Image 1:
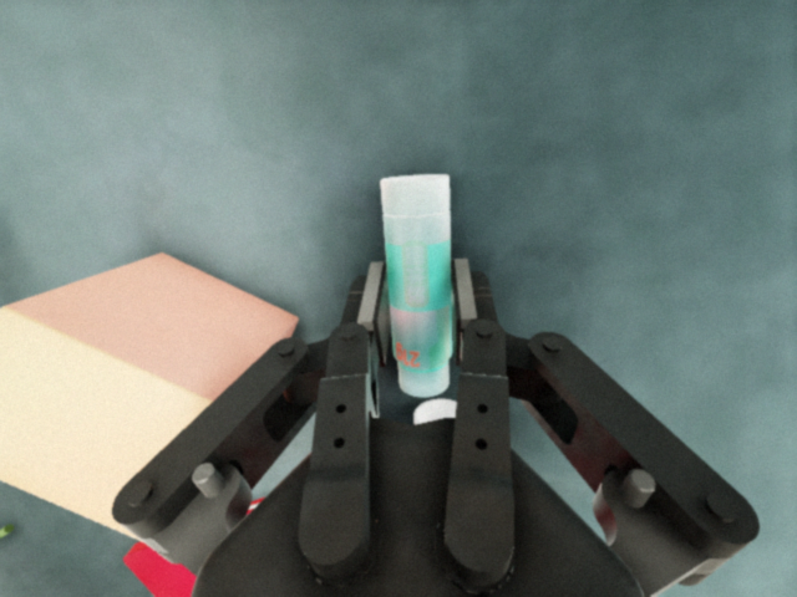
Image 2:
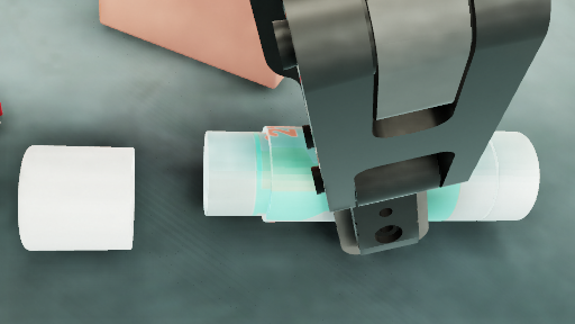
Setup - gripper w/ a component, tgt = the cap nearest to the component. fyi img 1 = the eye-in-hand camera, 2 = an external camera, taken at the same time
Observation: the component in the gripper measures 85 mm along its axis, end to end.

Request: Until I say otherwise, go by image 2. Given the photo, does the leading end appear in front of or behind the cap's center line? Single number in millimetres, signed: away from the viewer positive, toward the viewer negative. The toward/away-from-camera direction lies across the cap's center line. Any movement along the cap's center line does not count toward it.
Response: 3
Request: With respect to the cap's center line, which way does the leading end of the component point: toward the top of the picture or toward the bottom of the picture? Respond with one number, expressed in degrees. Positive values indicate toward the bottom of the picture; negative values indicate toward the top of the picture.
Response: 0
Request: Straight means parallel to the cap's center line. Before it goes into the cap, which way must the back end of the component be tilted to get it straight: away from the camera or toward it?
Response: The back end must be tilted 2° away from the camera.
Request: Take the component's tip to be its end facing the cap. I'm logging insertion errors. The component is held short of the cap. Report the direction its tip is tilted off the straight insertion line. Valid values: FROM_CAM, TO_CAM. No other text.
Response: FROM_CAM
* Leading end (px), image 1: (424, 383)
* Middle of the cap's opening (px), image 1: (440, 414)
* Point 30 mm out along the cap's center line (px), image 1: (438, 354)
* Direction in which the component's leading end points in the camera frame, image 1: [0.06, 0.94, 0.35]
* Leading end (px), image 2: (205, 173)
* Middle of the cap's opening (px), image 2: (132, 198)
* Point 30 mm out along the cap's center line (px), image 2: (255, 199)
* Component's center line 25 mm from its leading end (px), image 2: (302, 174)
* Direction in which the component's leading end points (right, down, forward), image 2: [-0.98, -0.01, -0.18]
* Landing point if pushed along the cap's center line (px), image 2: (133, 172)
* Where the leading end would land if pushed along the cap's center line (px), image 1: (426, 417)
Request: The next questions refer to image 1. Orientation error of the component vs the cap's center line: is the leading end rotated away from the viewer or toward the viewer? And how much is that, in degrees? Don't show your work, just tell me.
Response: Away, 1°
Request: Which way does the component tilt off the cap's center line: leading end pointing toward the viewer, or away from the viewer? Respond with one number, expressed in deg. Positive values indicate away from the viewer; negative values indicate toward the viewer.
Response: 1
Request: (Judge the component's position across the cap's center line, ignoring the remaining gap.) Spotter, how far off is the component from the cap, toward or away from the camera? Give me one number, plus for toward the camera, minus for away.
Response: +2 mm
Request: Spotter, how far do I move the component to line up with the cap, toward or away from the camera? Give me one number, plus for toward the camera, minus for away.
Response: -2 mm
